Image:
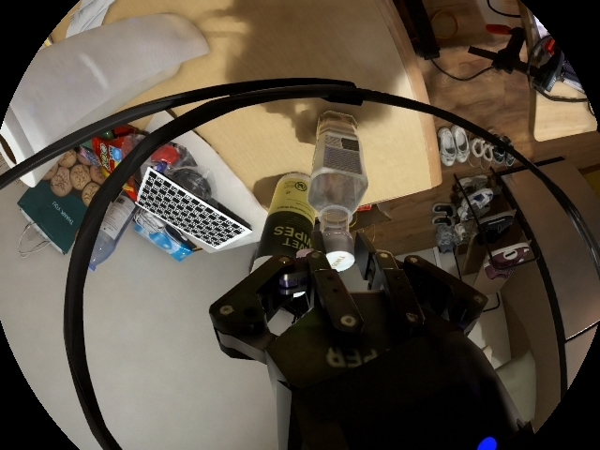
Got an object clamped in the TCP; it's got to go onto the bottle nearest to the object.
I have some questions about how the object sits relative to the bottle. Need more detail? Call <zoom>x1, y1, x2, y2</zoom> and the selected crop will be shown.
<zoom>270, 190, 370, 290</zoom>
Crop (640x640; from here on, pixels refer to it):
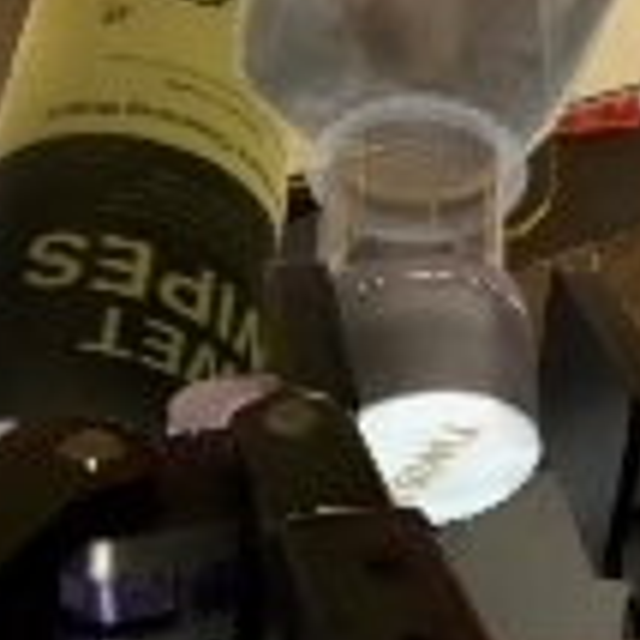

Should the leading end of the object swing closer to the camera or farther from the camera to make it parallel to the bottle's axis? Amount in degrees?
Closer, 5°

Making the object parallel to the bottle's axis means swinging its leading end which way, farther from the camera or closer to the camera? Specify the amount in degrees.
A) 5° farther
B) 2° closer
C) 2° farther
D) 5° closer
D

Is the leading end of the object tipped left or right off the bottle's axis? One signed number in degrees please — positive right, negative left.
-9

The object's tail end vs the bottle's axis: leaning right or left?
Right

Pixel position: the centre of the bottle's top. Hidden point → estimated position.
[411, 286]

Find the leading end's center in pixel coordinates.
[409, 331]

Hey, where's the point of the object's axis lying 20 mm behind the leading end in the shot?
[426, 453]

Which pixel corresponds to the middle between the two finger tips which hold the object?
[430, 339]

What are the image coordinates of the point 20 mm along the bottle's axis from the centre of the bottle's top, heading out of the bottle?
[404, 410]

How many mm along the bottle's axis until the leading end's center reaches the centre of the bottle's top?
7.7 mm

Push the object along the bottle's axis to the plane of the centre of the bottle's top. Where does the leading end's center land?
[411, 284]

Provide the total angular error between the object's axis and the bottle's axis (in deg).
10°
